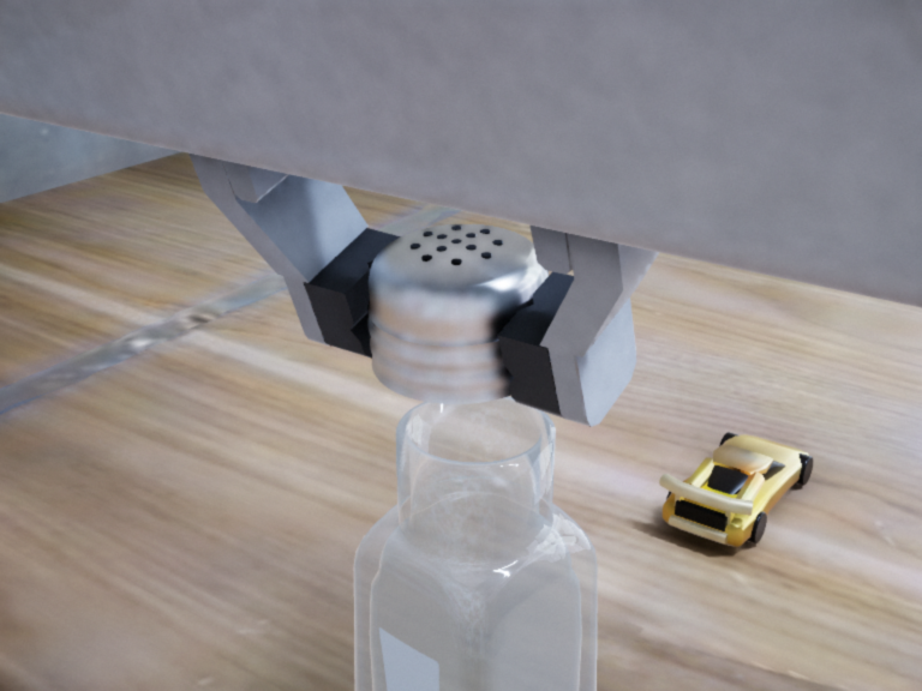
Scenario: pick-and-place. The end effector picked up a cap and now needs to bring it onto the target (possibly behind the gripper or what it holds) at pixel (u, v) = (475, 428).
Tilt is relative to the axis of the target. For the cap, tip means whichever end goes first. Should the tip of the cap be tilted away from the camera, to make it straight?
No
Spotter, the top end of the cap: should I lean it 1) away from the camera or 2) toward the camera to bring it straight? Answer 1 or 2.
1
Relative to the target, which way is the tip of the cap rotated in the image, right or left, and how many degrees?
Right, 2 degrees
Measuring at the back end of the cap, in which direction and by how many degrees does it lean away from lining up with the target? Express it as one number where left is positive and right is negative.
+2°
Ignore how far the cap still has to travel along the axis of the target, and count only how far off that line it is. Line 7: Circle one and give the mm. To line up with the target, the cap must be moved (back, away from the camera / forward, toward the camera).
Back, away from the camera, 3 mm
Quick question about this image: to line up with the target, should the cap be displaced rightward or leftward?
It should be displaced rightward.
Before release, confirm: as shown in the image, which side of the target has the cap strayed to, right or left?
Left
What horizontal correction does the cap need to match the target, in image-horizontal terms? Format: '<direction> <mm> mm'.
right 2 mm
